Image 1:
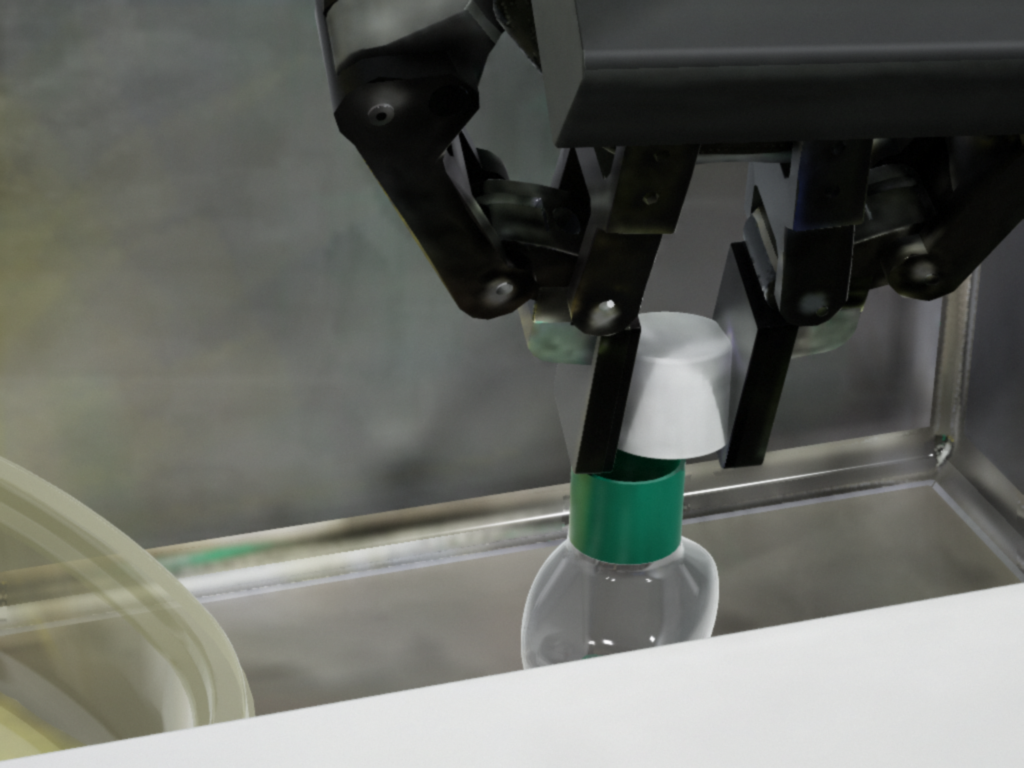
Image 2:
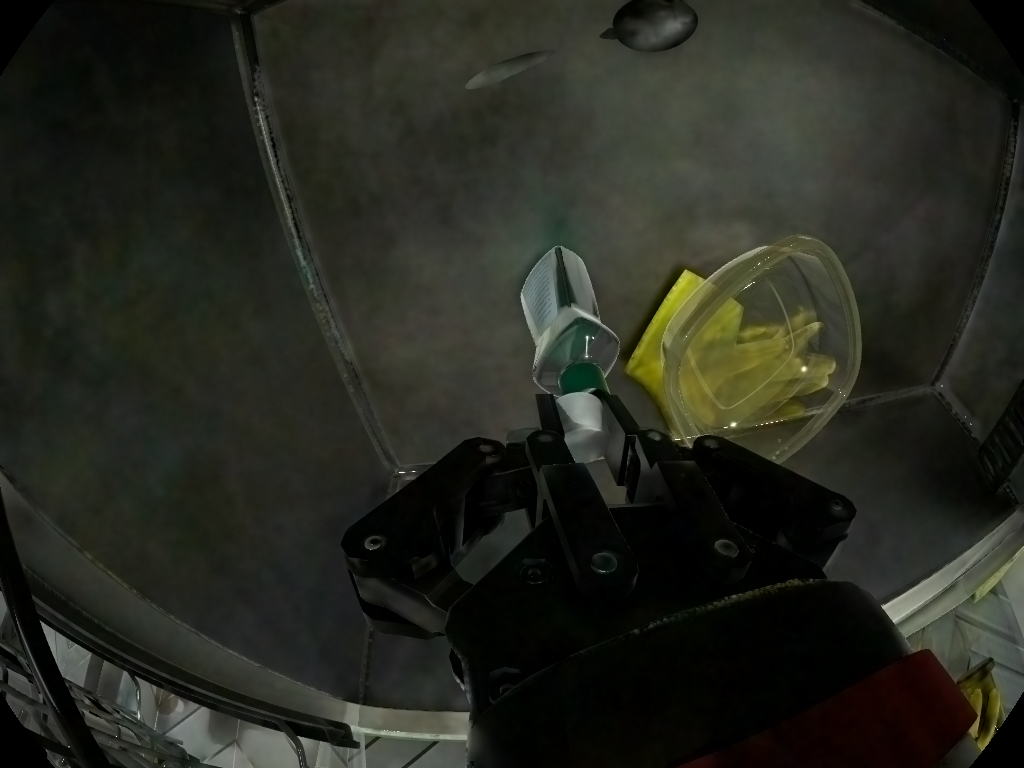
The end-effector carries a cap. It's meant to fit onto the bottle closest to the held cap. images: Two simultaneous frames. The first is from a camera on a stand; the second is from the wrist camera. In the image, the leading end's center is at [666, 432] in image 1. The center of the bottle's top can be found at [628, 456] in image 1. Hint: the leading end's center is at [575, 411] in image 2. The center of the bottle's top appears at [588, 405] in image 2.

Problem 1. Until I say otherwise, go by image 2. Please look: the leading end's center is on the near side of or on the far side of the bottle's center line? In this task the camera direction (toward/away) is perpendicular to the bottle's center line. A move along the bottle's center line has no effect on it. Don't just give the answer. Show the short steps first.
Image 2: leading end at [575, 411], bottle at [588, 405]
Image 1: leading end at [666, 432], bottle at [628, 456]
Let g be the gap along the axis, d the offset away from image 2's camera, and s the offset to the right in image 2
s ≈ -6.0 mm
In image 2 it looks 1.2 mm out along the axis: 0.7 g + 0.72 d + 0.02 s = 1.2
In image 1 it looks 6.4 mm across the axis (right is positive): -0.55 d - 0.84 s = 6.4
Solving: g = 4.4 mm, d = -2.5 mm
Answer: Near side
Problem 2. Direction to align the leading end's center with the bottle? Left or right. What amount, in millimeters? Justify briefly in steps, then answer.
Leading end at [575, 411], bottle at [588, 405]
Gap along the axis ≈ 4.4 mm
Pushed straight on, it lands at [573, 404]
Its miss has a component of 14.4 px left
Scale that way ≈ 2.39 px/mm
Offset = 14.4 / 2.39 = 6.0 mm
Answer: 6.0 mm right
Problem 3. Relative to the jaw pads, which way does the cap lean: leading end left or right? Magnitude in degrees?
0°
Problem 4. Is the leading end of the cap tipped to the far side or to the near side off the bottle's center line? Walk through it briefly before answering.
If it were straight, the cap would be seen about 45° from end-on
It's seen about 49° from end-on
Its back end leans 49 - 45 = 4° to the far side, so its leading end points to the near side
Answer: Near side
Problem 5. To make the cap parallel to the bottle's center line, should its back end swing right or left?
Right
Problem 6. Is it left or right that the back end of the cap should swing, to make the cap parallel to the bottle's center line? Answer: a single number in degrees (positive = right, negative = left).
2
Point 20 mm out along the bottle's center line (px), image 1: [633, 355]
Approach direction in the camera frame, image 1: [-0.03, 0.88, 0.47]
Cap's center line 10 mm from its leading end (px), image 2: [578, 430]
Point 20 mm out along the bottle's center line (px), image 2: [597, 439]
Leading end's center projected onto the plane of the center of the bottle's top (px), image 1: [664, 454]
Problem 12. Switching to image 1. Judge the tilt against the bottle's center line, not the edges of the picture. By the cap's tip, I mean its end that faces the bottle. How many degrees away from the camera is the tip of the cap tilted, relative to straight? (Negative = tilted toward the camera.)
-4°
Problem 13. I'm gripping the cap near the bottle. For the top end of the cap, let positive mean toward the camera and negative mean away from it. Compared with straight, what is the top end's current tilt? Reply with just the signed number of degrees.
-4
